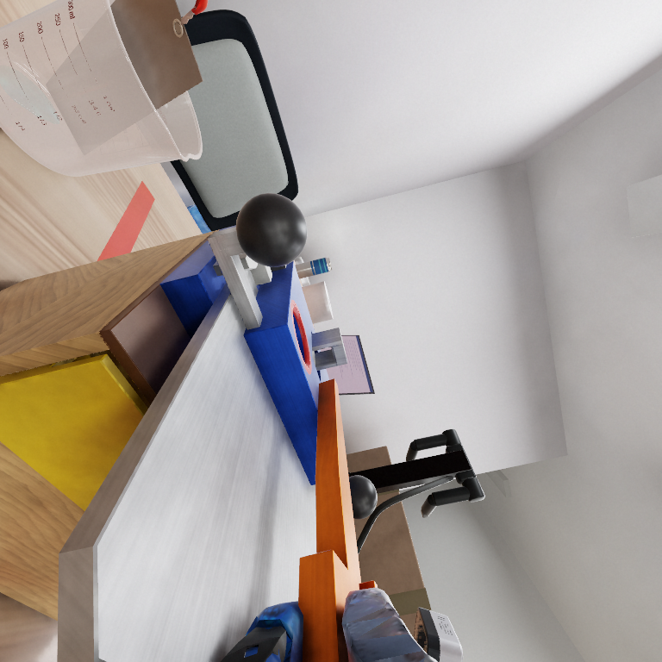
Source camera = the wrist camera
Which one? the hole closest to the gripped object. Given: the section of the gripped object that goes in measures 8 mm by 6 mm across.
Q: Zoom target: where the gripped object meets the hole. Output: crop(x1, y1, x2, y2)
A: crop(280, 310, 390, 420)
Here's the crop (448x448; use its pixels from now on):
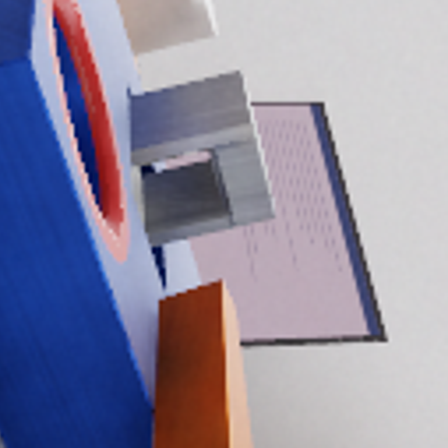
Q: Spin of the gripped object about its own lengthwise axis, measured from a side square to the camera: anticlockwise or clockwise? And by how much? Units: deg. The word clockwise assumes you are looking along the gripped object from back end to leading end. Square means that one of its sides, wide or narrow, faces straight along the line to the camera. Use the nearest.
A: Anticlockwise, 17°
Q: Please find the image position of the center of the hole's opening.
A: (175, 192)
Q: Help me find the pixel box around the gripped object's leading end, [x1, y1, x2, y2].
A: [156, 276, 236, 329]
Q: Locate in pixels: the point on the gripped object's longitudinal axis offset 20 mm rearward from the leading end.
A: (206, 431)
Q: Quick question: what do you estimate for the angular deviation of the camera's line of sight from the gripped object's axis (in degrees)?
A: 40°
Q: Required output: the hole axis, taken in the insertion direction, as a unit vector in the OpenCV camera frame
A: [-0.08, -0.50, 0.86]
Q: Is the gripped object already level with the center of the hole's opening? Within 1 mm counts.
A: No
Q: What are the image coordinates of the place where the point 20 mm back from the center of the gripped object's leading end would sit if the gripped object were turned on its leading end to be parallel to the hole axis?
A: (210, 431)
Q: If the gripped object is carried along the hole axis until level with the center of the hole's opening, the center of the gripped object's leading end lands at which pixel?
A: (185, 190)
